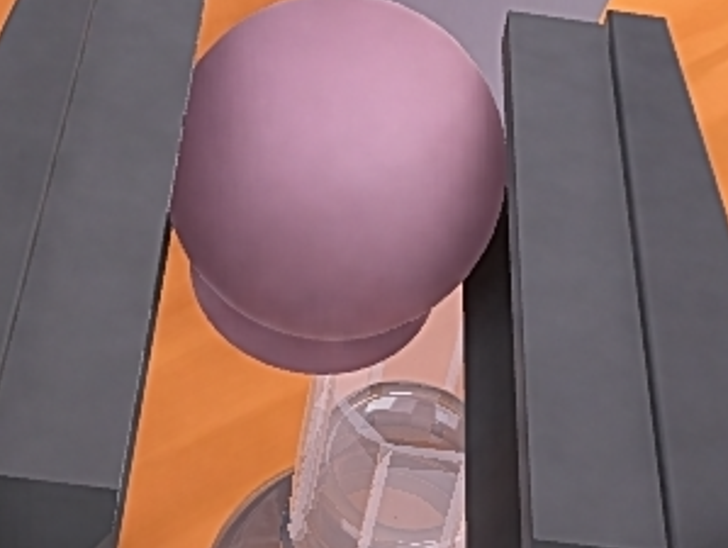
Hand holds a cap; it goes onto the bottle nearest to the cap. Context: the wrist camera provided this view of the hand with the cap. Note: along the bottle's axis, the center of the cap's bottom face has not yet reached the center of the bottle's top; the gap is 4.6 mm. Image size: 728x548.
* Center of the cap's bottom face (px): x=313, y=271
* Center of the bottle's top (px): x=431, y=366
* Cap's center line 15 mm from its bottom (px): x=339, y=146
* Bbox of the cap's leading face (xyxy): [189, 173, 436, 377]
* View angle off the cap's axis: 37°
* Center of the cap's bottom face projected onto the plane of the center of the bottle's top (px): x=307, y=307
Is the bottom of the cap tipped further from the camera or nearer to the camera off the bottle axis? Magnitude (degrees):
1° further
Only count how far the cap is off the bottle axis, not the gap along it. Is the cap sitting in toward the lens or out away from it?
out
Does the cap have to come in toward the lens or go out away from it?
in
